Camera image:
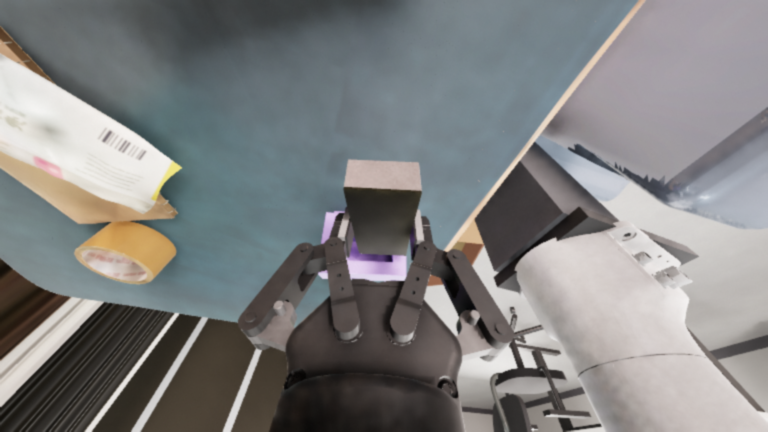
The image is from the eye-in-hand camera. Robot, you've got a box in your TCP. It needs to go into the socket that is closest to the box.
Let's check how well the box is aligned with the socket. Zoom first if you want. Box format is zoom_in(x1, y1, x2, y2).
zoom_in(330, 150, 460, 280)
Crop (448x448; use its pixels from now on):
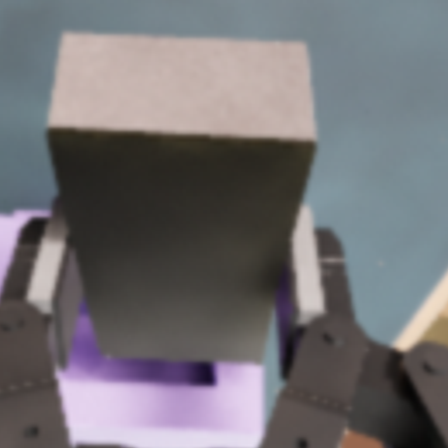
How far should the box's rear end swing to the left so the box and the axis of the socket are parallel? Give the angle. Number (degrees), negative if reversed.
0
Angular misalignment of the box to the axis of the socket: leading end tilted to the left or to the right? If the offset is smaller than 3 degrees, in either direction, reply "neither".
neither
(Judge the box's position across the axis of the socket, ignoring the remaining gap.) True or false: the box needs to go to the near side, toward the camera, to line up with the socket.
True
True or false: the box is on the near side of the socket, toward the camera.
False
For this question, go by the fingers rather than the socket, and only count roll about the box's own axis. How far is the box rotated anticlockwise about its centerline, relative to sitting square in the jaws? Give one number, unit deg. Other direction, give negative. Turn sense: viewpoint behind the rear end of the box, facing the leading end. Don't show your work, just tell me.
-1
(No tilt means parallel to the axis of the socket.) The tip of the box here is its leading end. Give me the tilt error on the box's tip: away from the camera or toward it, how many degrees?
Toward the camera, 3°
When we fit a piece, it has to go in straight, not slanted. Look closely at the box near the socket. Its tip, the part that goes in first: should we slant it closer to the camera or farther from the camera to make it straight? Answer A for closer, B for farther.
B
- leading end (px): [183, 322]
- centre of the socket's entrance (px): [136, 340]
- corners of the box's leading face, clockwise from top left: [109, 280], [263, 288], [262, 365], [100, 356]
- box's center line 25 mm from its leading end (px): [184, 286]
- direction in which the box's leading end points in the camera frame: [0.00, 0.49, 0.87]
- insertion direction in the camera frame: [-0.01, 0.45, 0.89]
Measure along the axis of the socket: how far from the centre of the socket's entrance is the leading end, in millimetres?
Unclear from this far: probably 0 to 22 mm. A closer look would help.
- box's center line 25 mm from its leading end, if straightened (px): [185, 290]
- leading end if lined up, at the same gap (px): [135, 331]
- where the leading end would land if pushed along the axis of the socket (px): [183, 331]
